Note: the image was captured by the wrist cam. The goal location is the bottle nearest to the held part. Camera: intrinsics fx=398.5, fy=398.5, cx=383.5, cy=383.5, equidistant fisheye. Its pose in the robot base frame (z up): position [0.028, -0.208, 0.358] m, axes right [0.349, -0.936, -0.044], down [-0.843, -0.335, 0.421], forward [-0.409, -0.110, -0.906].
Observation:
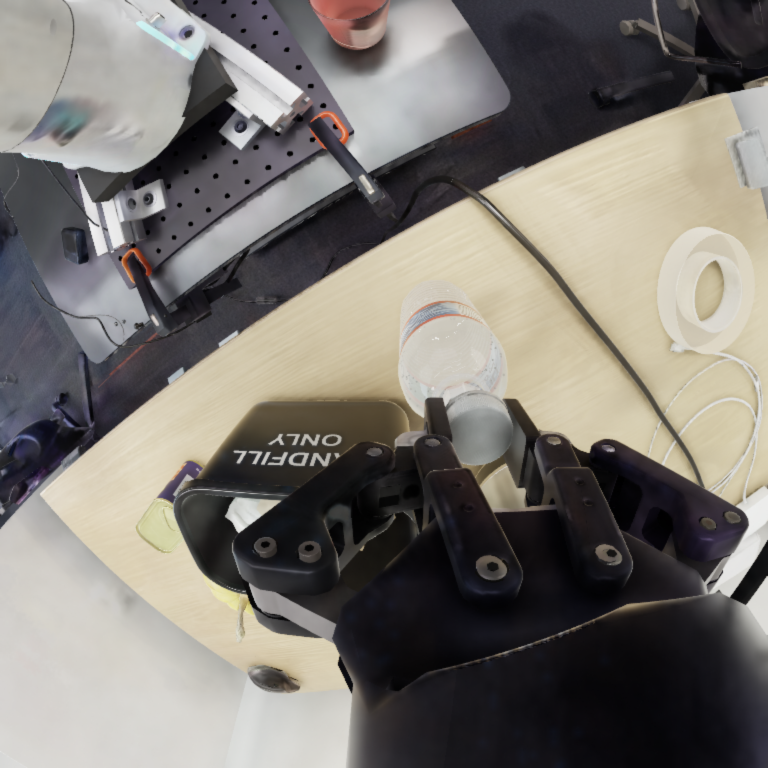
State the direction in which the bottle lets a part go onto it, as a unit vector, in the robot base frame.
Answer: [0.00, 0.00, -1.00]
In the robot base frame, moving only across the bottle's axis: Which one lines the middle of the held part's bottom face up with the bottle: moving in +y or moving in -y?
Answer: -y
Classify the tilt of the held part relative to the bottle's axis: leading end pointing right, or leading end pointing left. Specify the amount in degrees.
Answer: 0°
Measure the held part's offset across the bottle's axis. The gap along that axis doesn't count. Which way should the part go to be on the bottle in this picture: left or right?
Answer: left
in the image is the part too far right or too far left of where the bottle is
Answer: too far right
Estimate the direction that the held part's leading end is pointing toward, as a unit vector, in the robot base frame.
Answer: [-0.01, 0.00, -1.00]
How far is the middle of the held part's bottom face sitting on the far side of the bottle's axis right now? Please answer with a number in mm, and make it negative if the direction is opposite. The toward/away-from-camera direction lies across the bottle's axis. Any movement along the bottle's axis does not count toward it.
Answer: -10.6
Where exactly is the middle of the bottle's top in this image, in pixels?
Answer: (464, 411)
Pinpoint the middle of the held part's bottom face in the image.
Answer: (474, 421)
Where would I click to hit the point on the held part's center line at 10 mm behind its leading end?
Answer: (478, 434)
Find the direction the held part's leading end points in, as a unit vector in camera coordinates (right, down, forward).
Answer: [0.04, -0.42, 0.91]
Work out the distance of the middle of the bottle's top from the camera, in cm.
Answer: 19.2 cm
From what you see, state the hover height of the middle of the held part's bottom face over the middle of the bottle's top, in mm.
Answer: 28.1 mm
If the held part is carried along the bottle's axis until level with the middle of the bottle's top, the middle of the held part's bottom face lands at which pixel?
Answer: (465, 391)
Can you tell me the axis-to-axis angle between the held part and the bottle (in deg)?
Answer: 0°
